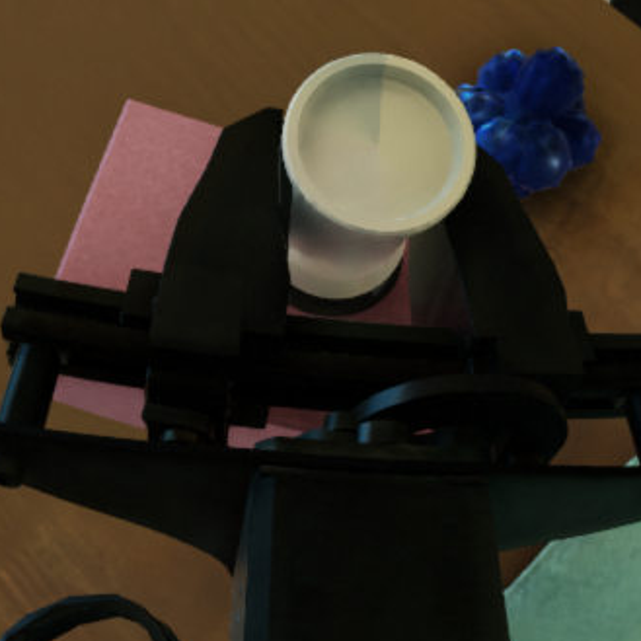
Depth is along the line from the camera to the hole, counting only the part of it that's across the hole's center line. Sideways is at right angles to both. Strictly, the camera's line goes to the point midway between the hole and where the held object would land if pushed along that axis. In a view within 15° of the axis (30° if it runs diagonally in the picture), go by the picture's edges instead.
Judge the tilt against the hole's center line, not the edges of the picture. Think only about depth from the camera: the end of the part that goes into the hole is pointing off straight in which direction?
Away from the camera
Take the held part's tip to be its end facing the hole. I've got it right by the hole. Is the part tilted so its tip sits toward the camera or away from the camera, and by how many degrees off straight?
Tip away from the camera, 15°
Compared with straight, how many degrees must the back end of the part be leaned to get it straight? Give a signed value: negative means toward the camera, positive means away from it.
+15°
